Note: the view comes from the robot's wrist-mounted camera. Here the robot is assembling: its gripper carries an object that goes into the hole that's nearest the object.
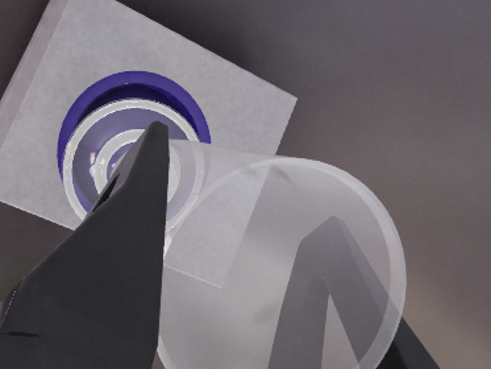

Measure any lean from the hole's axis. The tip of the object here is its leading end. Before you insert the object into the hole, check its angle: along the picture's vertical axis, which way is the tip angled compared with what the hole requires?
Up
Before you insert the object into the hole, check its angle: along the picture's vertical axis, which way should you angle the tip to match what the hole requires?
Down
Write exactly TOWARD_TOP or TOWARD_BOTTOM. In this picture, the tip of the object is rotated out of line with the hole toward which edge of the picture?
TOWARD_TOP
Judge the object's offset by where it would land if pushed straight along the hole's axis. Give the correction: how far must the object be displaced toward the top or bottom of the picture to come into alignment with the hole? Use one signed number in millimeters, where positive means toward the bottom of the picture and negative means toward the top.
-7 mm
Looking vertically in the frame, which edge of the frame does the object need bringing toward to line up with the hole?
The top edge
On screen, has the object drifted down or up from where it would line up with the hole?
Down
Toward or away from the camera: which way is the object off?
Toward the camera
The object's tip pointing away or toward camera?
away
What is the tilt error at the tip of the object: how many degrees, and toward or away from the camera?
7° away from the camera
